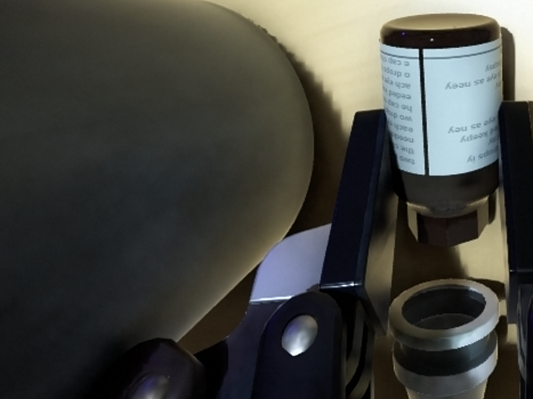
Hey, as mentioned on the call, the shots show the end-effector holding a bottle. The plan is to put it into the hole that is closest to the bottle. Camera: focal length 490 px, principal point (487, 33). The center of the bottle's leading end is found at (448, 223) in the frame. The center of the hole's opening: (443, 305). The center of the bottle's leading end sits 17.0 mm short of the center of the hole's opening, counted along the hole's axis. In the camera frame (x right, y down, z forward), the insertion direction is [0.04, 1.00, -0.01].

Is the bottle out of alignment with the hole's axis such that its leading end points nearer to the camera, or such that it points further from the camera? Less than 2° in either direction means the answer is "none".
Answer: further
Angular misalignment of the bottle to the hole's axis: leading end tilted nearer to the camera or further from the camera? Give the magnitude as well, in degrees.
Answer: further, 11.1°
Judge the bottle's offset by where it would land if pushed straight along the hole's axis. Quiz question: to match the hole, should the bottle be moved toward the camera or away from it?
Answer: Toward it
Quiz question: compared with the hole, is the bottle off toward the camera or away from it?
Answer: Away from it
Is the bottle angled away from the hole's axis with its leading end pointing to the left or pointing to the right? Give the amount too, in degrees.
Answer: right, 0.2°
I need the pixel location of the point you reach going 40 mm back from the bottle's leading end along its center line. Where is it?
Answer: (441, 53)
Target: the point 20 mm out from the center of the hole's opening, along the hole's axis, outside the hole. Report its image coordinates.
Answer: (440, 215)
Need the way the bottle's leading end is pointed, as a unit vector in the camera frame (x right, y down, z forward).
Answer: [0.03, 0.98, 0.18]
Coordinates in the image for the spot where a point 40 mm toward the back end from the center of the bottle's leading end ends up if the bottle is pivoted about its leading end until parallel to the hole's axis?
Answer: (441, 49)
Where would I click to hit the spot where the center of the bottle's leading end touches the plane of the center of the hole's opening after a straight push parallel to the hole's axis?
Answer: (451, 298)
